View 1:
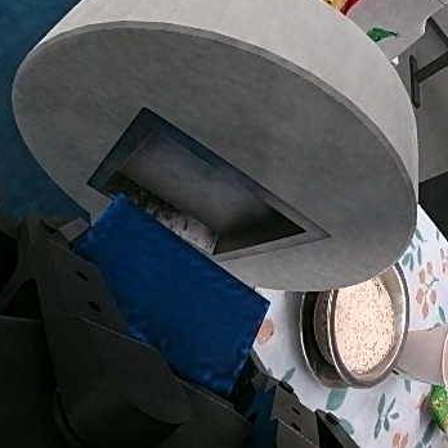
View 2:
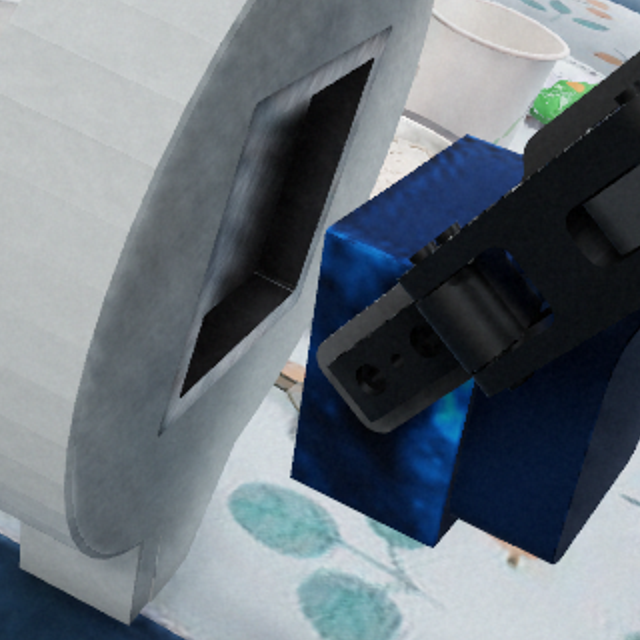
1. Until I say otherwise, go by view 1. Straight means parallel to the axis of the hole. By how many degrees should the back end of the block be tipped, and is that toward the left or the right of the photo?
6°, toward the right.
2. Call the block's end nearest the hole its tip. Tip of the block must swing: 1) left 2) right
1
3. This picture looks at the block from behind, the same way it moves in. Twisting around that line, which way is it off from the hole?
Counterclockwise.
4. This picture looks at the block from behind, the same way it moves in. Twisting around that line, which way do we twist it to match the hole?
Clockwise.
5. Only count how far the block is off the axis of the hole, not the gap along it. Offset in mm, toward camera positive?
-10.0 mm
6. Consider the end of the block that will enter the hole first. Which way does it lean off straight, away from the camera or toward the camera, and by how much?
Away from the camera, 10°
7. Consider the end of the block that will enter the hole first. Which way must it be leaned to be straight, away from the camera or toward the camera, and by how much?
Toward the camera, 10°
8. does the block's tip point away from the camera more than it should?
yes
